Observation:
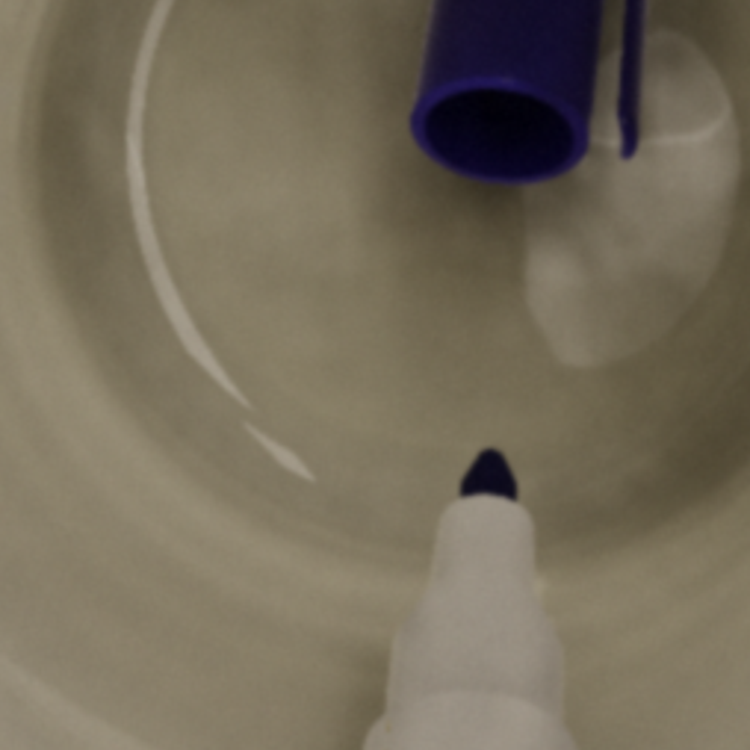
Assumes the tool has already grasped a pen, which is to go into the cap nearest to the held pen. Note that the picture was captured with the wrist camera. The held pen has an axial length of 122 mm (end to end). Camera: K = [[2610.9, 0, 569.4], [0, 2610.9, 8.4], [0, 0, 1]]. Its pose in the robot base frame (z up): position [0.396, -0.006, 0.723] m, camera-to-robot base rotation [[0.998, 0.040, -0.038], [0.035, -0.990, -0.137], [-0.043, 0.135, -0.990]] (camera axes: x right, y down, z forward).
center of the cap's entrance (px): [499, 134]
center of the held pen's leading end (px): [491, 452]
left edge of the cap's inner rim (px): [423, 124]
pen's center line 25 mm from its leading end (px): [474, 716]
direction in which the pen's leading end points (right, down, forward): [0.02, -0.61, 0.79]
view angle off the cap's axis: 54°
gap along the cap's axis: 33 mm
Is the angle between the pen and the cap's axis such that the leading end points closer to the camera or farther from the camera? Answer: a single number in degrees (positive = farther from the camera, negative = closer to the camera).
14
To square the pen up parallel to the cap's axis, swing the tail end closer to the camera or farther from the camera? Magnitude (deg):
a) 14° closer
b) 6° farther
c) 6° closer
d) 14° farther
d
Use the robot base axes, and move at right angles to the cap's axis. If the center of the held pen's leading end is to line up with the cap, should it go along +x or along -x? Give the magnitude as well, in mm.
-x, 3 mm
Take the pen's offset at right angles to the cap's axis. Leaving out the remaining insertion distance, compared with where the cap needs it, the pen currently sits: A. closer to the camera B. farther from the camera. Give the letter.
A
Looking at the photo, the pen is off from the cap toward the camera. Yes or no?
Yes
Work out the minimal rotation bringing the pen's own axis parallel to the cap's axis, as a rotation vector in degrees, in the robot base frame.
[13, -3, -2]
